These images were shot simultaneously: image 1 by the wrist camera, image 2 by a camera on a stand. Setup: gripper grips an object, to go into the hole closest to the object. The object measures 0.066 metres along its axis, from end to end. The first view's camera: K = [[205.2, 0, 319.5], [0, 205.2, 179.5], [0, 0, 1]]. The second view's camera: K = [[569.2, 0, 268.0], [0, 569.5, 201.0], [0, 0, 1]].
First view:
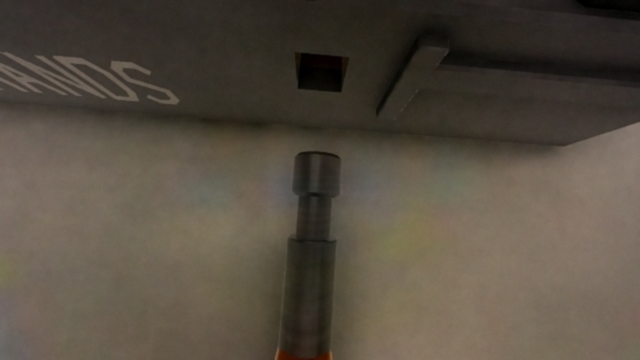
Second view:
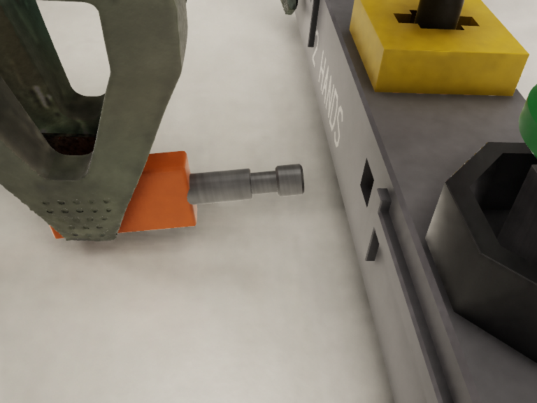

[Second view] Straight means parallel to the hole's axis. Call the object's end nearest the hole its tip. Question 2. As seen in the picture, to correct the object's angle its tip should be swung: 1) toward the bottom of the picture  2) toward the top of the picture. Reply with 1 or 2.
1

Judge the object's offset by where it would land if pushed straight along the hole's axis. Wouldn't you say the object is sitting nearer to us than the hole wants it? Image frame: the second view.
Yes

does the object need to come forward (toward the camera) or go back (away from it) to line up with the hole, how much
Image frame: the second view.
back, 1 mm

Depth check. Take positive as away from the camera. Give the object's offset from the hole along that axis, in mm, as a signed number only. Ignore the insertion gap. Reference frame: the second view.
-1

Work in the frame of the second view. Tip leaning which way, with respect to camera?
Toward the camera.

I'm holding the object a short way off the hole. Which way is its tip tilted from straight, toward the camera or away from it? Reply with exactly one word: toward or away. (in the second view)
toward

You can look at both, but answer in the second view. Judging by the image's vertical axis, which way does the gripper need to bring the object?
Down

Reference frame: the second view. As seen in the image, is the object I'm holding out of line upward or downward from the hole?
upward

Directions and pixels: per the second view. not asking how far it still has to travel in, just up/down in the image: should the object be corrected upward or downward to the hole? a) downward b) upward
a
